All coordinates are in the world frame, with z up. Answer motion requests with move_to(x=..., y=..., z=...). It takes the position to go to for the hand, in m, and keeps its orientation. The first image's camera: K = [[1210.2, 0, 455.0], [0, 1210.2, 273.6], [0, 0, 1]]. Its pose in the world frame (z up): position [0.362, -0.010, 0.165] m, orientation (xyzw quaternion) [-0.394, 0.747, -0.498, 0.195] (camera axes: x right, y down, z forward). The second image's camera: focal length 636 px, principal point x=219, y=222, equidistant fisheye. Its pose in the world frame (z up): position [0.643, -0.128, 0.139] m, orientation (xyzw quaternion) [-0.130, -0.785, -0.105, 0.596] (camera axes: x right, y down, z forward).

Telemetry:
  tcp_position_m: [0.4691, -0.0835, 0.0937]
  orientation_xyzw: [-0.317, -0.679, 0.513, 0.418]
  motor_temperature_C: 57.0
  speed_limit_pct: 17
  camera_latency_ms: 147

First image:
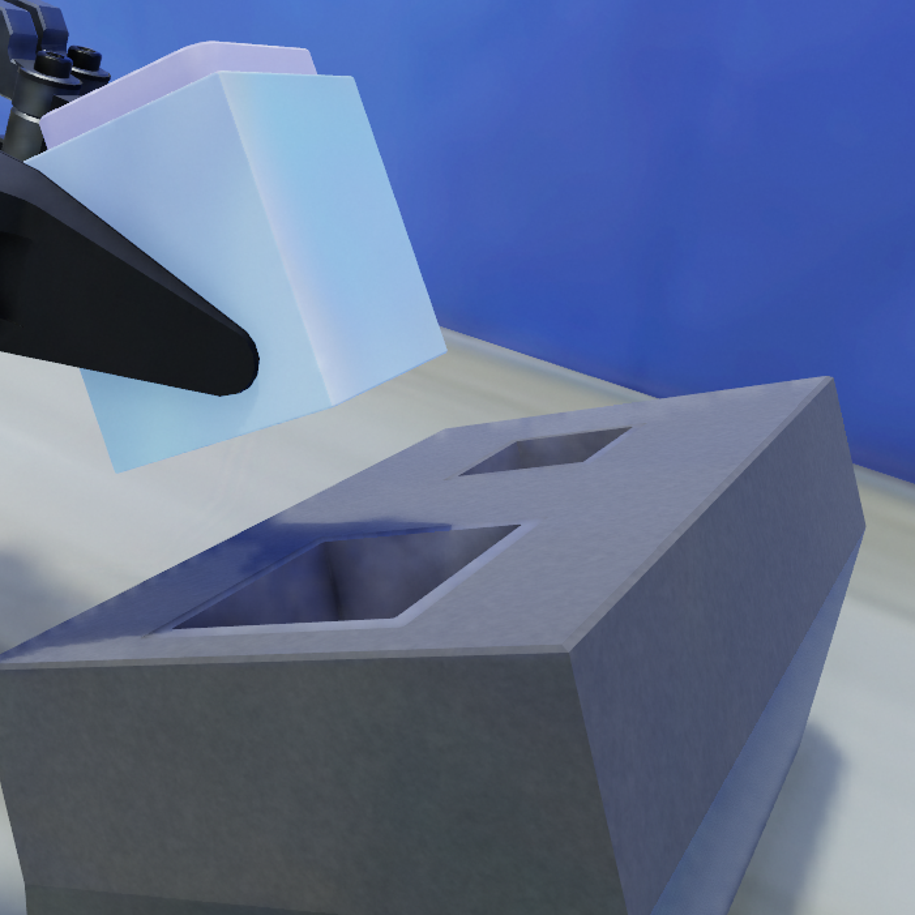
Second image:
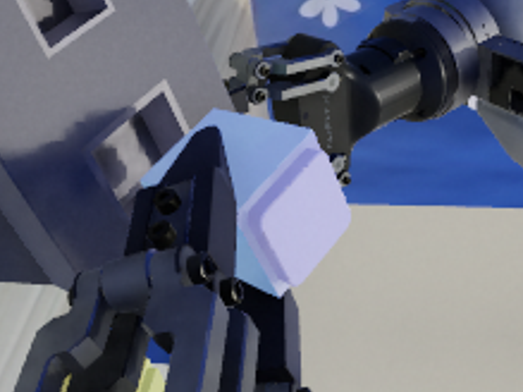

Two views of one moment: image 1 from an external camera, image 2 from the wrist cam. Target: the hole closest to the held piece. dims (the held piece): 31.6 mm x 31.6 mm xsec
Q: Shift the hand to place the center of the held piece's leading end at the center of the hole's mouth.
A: move_to(x=0.4583, y=-0.0873, z=0.0739)
